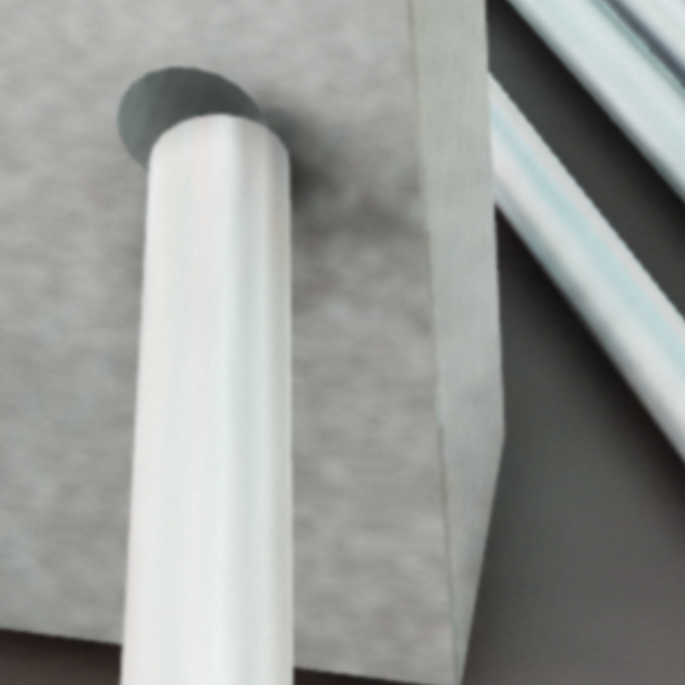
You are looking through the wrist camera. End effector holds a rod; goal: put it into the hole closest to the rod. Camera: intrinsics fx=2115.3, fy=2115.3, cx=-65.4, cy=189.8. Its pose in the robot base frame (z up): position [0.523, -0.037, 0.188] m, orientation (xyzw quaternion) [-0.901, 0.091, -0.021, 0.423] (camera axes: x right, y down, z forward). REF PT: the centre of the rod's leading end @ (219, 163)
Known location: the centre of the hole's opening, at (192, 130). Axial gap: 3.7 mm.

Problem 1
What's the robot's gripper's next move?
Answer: Tilt the rod's back end 13° to the left and 4° toward the viewer, pivoting on its leading end. Move the rod 3.1 mm to the left and 0.8 mm away from the viewer. Then push it straight in.

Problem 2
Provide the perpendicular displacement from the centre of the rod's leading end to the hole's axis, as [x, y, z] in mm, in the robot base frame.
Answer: [-2.8, 1.5, 0.0]

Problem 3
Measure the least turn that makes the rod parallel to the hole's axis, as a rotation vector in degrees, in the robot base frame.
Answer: [-6, 3, -12]

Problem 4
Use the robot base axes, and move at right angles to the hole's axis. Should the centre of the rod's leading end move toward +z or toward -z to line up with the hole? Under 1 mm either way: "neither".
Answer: neither

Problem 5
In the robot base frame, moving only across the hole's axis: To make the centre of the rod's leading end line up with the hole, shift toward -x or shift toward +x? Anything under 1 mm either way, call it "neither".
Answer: -x

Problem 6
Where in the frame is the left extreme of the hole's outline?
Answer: (118, 103)

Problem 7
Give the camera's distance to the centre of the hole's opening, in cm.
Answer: 18.1 cm

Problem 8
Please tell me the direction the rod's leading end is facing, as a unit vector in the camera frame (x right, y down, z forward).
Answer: [0.11, -0.73, 0.68]

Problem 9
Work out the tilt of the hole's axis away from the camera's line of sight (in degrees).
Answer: 40

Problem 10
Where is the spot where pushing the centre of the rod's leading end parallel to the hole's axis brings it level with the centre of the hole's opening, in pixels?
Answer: (229, 136)
